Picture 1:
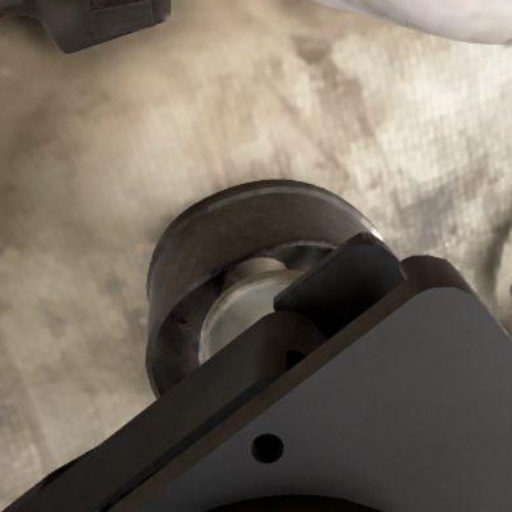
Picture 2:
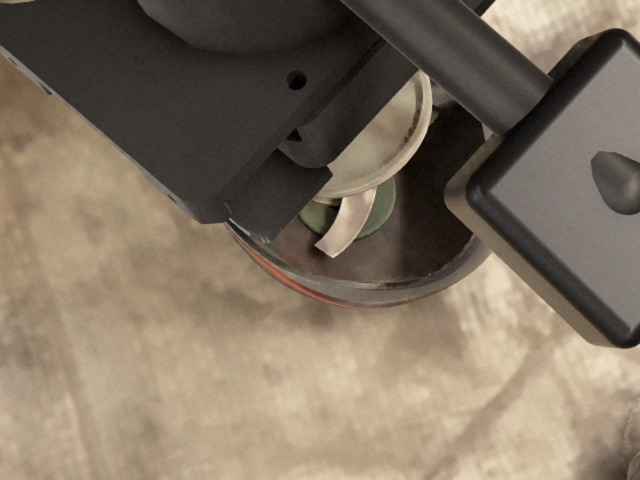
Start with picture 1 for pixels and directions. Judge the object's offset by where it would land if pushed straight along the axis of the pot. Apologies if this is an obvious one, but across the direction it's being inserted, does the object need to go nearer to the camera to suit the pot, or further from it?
further

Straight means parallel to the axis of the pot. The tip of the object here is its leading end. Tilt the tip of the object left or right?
Left

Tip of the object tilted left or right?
Right

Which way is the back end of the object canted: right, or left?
It's canted left.
